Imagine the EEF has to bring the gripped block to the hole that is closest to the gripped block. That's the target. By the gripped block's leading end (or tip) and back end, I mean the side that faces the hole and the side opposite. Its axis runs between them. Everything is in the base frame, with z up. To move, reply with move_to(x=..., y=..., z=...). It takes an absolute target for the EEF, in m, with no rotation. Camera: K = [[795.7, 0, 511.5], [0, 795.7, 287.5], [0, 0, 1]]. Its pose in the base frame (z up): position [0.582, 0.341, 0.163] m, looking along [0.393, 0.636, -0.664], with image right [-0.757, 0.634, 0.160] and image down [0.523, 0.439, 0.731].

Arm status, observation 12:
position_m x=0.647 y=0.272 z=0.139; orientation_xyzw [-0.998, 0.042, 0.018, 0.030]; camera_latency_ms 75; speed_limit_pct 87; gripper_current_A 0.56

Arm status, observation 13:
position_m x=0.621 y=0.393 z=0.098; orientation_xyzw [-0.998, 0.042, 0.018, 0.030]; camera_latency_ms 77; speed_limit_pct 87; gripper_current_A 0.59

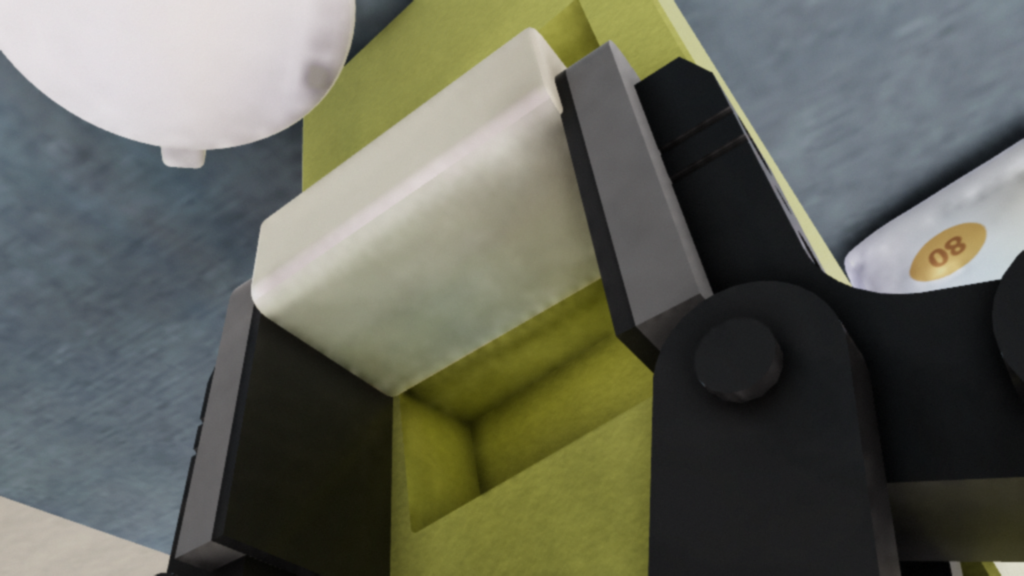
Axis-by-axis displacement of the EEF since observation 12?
x=-0.026 y=0.121 z=-0.041
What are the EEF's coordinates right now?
x=0.621 y=0.393 z=0.098
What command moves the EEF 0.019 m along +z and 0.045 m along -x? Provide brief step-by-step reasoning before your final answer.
Now at x=0.621 y=0.393 z=0.098
Move by x=-0.045 y=0.000 z=0.019
x: 0.621 - 0.045 = 0.576
y: 0.393 + 0.000 = 0.393
z: 0.098 + 0.019 = 0.117
Answer: move_to(x=0.576, y=0.393, z=0.117)
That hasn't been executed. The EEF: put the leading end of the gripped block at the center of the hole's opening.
move_to(x=0.623, y=0.396, z=0.109)
